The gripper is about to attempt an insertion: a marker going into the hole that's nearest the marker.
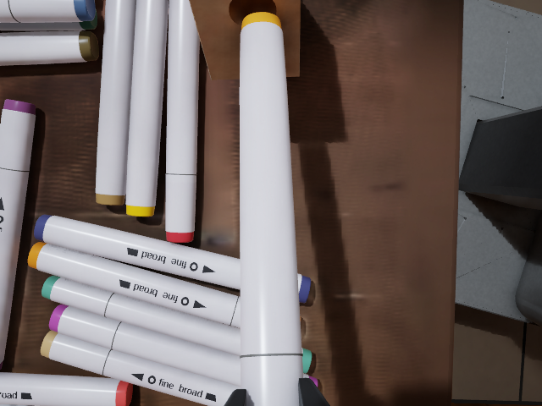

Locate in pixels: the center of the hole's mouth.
(252, 11)
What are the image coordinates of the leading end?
(261, 24)
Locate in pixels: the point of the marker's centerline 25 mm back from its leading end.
(262, 79)
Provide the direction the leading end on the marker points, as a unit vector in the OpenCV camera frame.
[-0.03, -0.92, 0.39]
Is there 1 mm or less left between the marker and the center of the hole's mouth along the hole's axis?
Yes
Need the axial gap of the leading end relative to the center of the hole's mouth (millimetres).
0.7
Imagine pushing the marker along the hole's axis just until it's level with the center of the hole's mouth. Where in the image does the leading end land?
(261, 22)
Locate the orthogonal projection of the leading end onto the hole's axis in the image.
(252, 12)
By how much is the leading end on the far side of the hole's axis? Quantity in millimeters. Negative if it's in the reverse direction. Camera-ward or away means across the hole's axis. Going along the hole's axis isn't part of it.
5.2
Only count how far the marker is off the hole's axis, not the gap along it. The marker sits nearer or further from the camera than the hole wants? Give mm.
Further, 5.2 mm.
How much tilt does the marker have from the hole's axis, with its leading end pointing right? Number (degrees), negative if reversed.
-1
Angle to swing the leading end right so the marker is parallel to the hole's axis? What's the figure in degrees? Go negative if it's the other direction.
1
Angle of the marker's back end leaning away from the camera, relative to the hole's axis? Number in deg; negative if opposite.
0
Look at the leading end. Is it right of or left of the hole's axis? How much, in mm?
3.1 mm right
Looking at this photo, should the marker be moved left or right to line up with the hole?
It should be moved left.
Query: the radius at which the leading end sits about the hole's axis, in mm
6.0
